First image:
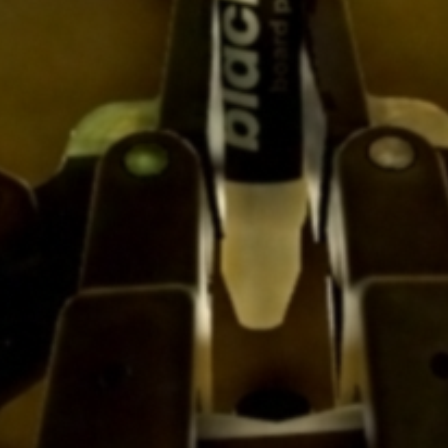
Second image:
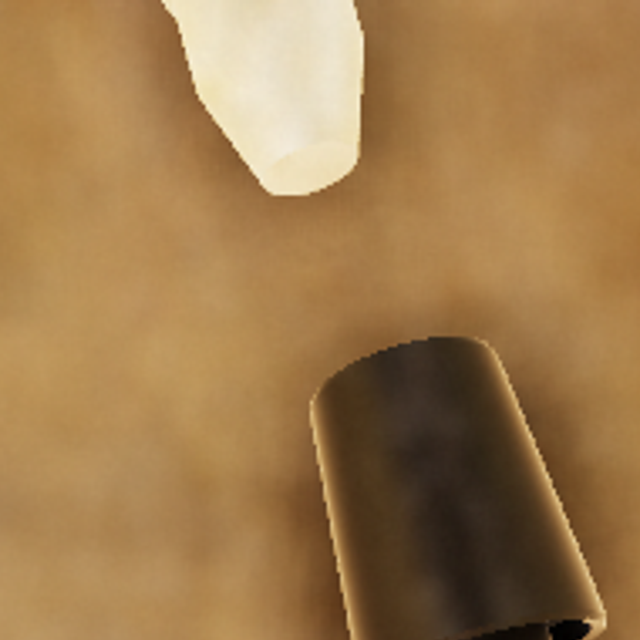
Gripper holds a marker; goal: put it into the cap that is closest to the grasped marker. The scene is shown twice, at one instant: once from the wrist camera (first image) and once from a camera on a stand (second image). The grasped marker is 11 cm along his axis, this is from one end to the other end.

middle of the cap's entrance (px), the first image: (273, 409)
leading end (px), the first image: (260, 319)
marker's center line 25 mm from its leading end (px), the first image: (260, 191)
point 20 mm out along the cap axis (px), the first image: (273, 313)
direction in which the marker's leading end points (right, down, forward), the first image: [-0.01, 0.98, 0.18]
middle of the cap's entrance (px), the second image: (402, 382)
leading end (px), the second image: (310, 169)
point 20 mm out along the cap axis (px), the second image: (338, 166)
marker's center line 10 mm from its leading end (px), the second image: (279, 66)
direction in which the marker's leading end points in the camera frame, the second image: [0.22, 0.94, -0.27]
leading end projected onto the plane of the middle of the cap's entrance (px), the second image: (372, 382)
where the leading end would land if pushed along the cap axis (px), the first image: (260, 414)

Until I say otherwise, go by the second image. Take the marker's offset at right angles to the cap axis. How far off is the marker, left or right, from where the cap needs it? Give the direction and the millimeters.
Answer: 2.2 mm left

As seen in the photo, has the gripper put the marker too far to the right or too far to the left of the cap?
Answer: It has put it too far to the left.

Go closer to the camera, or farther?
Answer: Farther.
